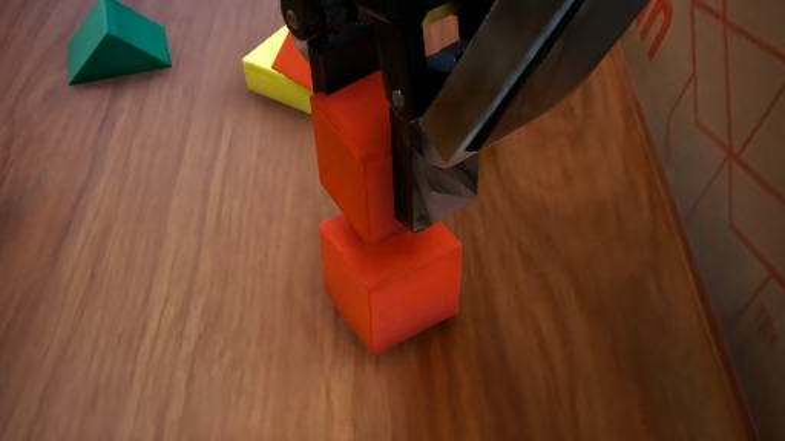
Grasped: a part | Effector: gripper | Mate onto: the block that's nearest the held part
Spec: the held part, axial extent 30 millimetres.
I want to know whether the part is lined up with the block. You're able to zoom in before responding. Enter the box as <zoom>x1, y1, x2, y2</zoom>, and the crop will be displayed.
<zoom>230, 90, 510, 370</zoom>
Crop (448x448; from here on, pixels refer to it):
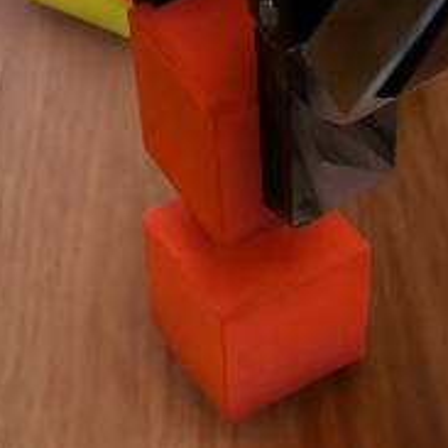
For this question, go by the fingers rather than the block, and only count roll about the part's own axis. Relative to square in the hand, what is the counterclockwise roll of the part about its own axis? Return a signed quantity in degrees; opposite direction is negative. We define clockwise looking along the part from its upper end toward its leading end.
-8
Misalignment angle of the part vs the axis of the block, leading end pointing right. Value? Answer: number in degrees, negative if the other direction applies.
1
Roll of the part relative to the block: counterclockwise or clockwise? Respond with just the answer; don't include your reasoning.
Clockwise
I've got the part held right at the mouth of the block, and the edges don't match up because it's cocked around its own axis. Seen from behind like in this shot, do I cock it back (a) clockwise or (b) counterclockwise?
b
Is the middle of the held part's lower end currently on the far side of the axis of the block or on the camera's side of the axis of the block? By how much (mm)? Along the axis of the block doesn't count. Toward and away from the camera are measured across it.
Far side, 4 mm
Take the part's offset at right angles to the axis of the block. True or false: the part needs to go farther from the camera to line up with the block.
False
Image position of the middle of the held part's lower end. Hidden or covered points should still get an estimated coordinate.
x=256, y=167
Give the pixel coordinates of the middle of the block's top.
x=253, y=229
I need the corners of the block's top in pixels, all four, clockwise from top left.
x=137, y=213, x=282, y=149, x=372, y=246, x=221, y=318
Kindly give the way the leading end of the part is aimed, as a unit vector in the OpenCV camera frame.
[0.04, 0.70, 0.71]
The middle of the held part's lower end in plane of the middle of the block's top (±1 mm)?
No
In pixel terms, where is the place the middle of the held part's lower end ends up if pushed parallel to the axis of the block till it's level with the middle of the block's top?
x=258, y=212
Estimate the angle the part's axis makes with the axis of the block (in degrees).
1 degree
